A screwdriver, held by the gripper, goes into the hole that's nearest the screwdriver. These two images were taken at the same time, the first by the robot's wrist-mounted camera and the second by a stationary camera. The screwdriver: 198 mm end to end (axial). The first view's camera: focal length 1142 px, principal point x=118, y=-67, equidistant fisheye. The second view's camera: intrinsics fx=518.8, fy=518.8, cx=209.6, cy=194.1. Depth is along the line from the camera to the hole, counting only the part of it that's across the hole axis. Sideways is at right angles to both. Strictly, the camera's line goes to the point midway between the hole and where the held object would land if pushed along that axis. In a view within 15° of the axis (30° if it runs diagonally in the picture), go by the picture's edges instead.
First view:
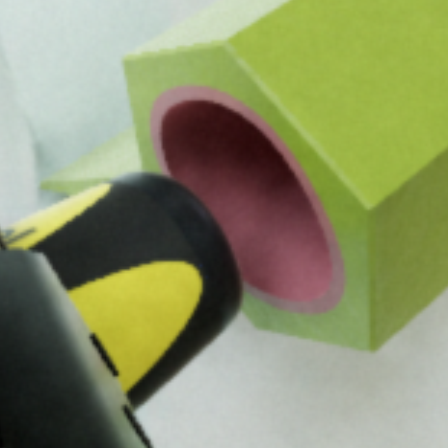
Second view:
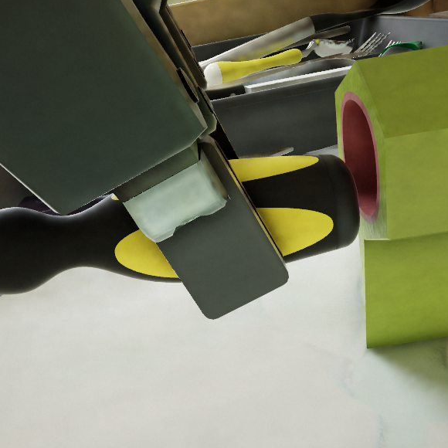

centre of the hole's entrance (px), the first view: x=241, y=203
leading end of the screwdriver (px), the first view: x=199, y=232
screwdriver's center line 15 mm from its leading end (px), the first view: x=106, y=295
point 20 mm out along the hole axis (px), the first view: x=111, y=293
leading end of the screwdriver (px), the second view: x=354, y=197
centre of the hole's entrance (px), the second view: x=358, y=157
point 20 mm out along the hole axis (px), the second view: x=278, y=170
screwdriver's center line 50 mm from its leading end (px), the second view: x=158, y=228
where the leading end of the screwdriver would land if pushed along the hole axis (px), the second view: x=363, y=195
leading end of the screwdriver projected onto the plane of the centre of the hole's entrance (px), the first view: x=213, y=223

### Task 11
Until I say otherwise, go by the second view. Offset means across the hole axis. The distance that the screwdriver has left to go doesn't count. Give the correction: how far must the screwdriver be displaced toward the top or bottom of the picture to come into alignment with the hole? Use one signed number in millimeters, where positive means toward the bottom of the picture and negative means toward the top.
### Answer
-9.7 mm

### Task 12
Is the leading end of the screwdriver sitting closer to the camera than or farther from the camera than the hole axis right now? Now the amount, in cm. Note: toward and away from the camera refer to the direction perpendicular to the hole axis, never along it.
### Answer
farther, 0.08 cm

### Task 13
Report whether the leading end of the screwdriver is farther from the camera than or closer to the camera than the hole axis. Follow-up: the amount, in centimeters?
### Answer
farther, 0.08 cm

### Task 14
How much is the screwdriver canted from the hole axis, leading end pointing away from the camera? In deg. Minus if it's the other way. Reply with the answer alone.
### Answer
-1

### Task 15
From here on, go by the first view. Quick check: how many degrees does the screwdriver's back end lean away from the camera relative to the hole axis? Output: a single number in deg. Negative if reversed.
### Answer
0
